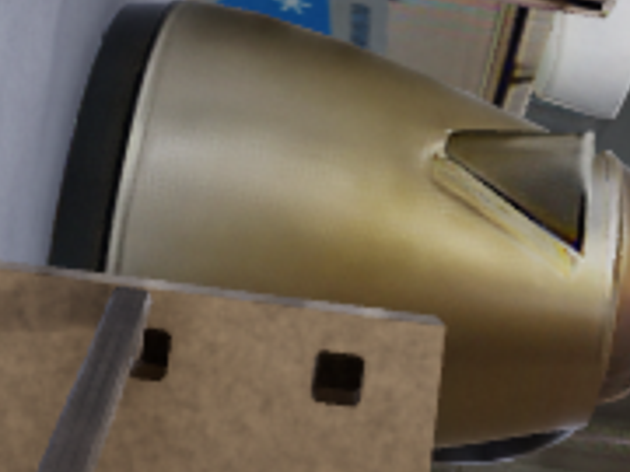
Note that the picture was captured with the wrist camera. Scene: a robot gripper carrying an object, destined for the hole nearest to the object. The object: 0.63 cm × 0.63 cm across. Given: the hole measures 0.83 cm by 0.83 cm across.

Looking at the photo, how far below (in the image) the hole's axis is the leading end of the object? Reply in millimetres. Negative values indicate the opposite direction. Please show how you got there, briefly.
Leading end at (131,302), hole at (143,353)
Gap along the axis ≈ 5.2 mm
Pushed straight in, it lands at (135,301)
Its miss has a component of 51.8 px toward the top of the picture
Scale that way ≈ 6.26 px/mm
Offset = 51.8 / 6.26 = 8.3 mm
=> -8.3
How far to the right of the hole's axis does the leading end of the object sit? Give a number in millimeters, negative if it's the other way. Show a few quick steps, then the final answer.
Leading end at (131,302), hole at (143,353)
Gap along the axis ≈ 5.2 mm
Pushed straight in, it lands at (135,301)
Its miss has a component of 9.0 px to the left
Scale that way ≈ 6.1 px/mm
Offset = 9.0 / 6.1 = 1.5 mm
=> -1.5
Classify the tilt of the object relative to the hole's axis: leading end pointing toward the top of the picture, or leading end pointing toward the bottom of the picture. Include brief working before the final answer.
Leading end at (131,302)
50 mm back along its center line: (87,417)
If it were straight, that would be at (84,313)
The difference has a component of 104.7 px toward the bottom of the picture
At about 7.68 px/mm, that's 104.7 / 7.68 = 13.6 mm
Its tail end leans asin(13.6 / 50) = 16° that way, so its leading end points toward the top of the picture
=> up
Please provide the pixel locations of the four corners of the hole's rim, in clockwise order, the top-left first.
(122,324), (172,330), (165,382), (114,376)
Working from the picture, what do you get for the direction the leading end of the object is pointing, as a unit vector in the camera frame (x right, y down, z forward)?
[0.02, -0.10, 0.99]
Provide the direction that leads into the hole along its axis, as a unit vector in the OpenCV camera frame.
[0.03, 0.17, 0.98]
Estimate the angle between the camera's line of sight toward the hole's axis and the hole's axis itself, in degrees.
8
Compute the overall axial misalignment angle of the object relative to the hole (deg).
16
